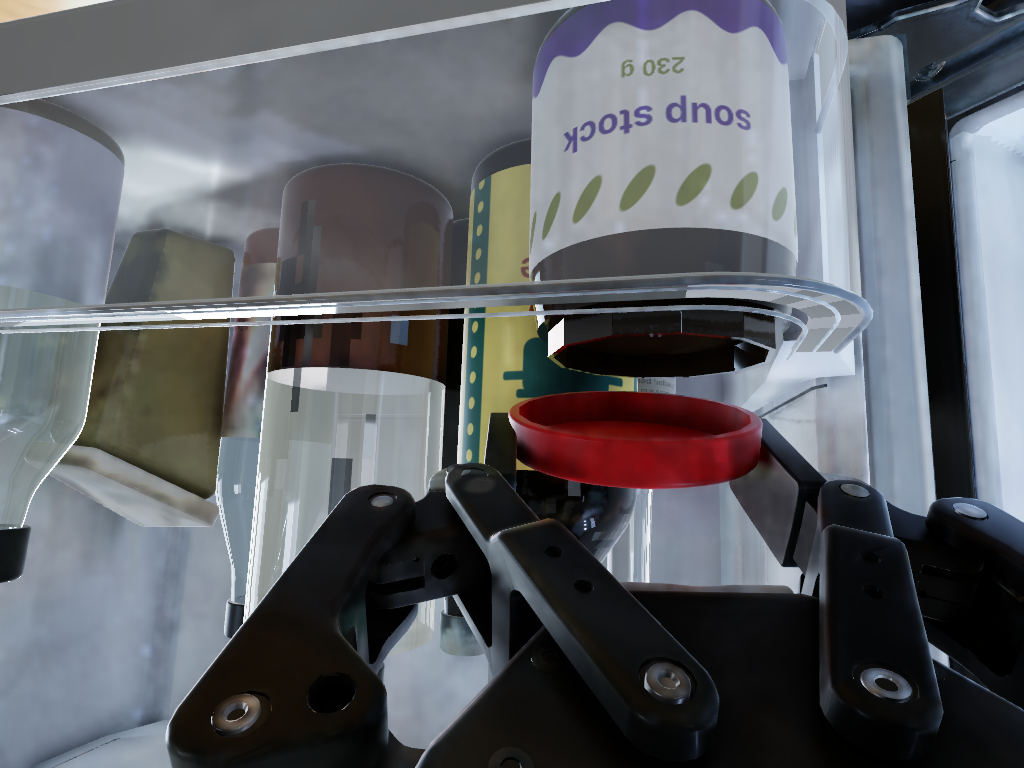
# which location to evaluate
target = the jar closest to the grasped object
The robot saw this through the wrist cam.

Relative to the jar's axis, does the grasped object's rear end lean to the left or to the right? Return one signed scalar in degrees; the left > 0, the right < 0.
+1
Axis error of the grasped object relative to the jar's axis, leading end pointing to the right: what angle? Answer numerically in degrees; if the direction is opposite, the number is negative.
+1
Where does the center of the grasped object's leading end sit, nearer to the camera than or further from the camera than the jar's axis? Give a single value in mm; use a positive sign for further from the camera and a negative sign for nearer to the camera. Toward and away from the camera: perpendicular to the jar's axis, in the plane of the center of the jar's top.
+0.3
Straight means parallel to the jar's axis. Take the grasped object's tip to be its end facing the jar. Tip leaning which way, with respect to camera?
Toward the camera.
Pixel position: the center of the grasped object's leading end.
(630, 411)
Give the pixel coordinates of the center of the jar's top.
(658, 360)
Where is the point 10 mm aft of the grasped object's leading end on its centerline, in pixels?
(629, 448)
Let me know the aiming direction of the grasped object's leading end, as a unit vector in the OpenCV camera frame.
[0.00, -0.99, -0.16]
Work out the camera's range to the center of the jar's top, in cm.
16.3 cm
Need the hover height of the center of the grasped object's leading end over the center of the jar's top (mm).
13.5 mm
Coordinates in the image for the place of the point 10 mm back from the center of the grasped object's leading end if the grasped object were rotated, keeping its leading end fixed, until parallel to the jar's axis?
(630, 449)
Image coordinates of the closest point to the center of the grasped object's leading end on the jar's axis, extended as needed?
(657, 411)
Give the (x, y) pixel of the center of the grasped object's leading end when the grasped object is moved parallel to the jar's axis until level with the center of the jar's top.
(631, 360)
